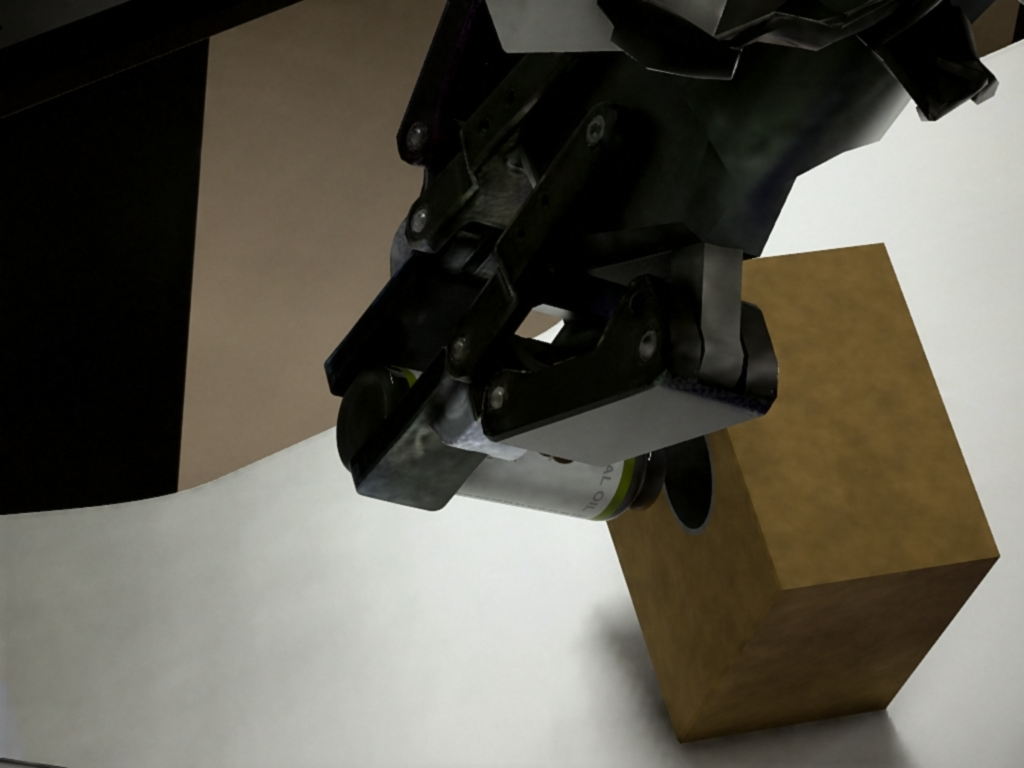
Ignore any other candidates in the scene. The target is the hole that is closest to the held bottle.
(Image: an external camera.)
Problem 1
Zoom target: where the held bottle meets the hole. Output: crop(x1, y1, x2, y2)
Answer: crop(200, 138, 830, 768)
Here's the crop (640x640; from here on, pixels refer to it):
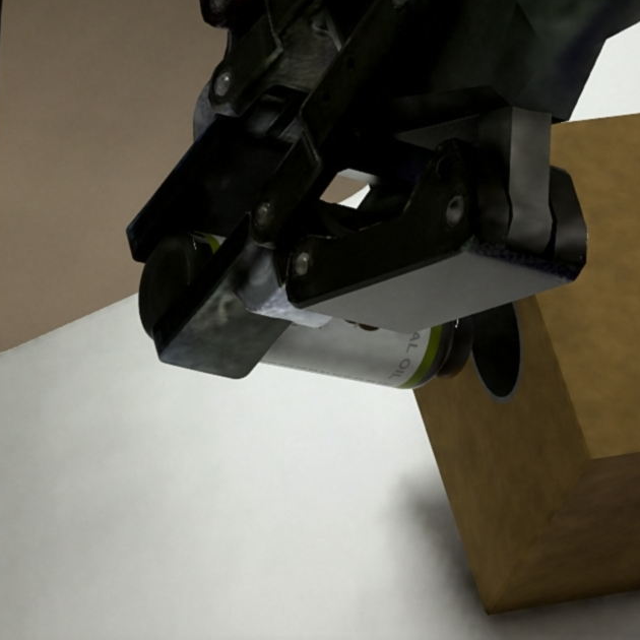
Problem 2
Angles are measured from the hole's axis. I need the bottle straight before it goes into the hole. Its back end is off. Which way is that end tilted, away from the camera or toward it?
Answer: Toward the camera.
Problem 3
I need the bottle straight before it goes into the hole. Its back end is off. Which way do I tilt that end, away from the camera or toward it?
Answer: Away from the camera.
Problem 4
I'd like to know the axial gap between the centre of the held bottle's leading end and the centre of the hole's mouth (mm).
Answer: 9
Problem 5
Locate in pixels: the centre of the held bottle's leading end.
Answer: (451, 341)
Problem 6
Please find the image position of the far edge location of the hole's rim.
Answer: (469, 337)
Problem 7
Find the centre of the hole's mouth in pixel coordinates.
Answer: (493, 333)
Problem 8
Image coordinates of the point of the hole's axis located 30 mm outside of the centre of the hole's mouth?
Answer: (361, 352)
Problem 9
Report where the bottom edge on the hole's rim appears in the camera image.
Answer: (502, 397)
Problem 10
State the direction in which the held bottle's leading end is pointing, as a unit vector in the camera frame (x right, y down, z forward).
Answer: [0.84, 0.17, 0.52]
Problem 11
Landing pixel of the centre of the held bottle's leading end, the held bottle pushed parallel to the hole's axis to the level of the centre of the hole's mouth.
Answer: (492, 335)
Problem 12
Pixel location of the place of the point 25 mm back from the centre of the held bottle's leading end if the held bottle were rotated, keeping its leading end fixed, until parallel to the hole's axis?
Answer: (340, 357)
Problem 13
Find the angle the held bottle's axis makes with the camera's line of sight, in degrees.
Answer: 57
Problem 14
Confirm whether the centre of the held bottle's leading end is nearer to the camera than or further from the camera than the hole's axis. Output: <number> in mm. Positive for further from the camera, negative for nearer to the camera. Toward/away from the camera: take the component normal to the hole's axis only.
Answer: 1
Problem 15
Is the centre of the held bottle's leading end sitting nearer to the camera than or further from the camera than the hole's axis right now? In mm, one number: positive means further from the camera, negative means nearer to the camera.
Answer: 1
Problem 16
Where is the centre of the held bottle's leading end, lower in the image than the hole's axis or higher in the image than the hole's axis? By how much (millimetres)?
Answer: 0 mm
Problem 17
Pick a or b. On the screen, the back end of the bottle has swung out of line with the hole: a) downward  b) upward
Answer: b
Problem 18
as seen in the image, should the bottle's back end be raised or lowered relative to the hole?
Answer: it should be lowered.
